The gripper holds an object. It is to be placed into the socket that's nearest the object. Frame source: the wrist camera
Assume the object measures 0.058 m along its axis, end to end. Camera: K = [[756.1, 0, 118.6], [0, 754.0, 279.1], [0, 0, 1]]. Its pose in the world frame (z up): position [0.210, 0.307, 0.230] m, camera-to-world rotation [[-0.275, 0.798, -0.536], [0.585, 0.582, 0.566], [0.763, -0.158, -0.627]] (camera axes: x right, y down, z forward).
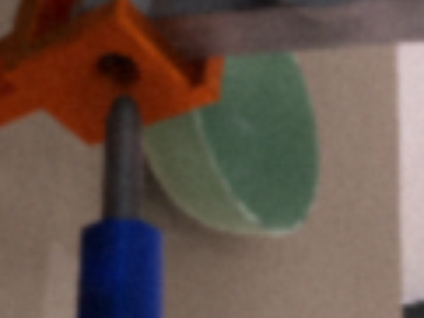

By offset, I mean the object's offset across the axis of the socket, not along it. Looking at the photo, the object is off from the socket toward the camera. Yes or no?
No
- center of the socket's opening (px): (116, 70)
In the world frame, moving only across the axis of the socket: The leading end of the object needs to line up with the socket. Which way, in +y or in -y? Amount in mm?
-y, 4.3 mm
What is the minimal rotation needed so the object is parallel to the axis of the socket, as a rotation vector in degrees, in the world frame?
[-1, 5, -6]
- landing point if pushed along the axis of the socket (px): (126, 88)
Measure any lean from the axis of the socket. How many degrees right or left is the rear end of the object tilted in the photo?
8° right.
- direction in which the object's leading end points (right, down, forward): [0.02, -0.92, 0.38]
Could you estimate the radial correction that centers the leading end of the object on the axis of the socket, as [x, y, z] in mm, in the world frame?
[1.0, -4.3, 1.4]
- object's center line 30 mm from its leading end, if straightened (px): (93, 267)
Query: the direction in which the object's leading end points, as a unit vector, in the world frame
[-0.95, -0.31, -0.08]
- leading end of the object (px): (124, 100)
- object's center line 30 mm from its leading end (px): (120, 270)
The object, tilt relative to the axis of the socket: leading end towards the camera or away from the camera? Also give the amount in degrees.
0°
